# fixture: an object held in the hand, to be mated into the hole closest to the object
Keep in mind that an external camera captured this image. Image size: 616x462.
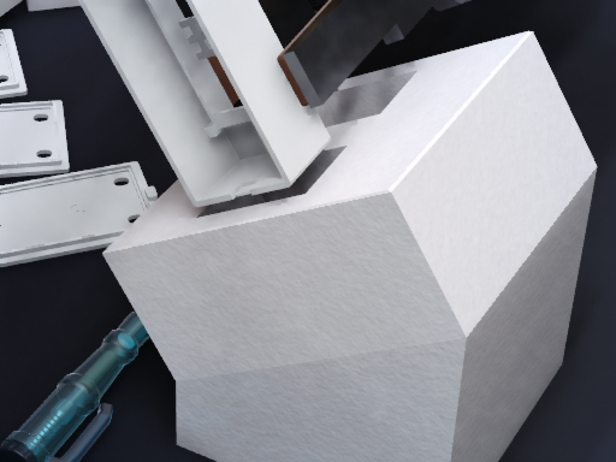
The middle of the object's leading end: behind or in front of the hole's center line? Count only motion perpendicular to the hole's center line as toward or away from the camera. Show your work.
Leading end at [265, 175], hole at [273, 181]
Gap along the axis ≈ 3.9 mm
Pushed straight in, it lands at [272, 187]
Its miss has a component of 5.0 px toward the viewer
Scale that way ≈ 1.12 px/mm
Offset = 5.0 / 1.12 = 4.5 mm
Final answer: In front
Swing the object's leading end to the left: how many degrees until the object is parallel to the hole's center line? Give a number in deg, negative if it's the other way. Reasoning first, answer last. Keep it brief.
Leading end at [265, 175]
50 mm back along its center line: [175, 11]
If it were straight, that would be at [177, 11]
The difference has a component of 1.1 px to the left
At about 3.89 px/mm, that's 1.1 / 3.89 = 0.3 mm
Its tail end leans asin(0.3 / 50) = 0° that way
Final answer: 0
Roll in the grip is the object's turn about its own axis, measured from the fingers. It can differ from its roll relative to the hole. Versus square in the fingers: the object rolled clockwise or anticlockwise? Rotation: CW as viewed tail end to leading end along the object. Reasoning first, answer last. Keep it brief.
Across its leading end, its midline runs from [242, 197] to [287, 153]
Square in the fingers, that would run from [247, 196] to [282, 155]
So it's rolled about 9° clockwise
Final answer: Clockwise
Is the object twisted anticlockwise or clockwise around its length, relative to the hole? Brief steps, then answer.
Across its leading end, its midline runs from [242, 197] to [287, 153]
Matched to the hole, that would run from [243, 197] to [286, 154]
So it's rolled about 2° clockwise
Final answer: Clockwise
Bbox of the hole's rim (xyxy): [195, 144, 351, 217]
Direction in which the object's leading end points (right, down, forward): [0.45, 0.83, 0.31]
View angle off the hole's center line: 73°
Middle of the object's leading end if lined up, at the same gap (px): [266, 169]
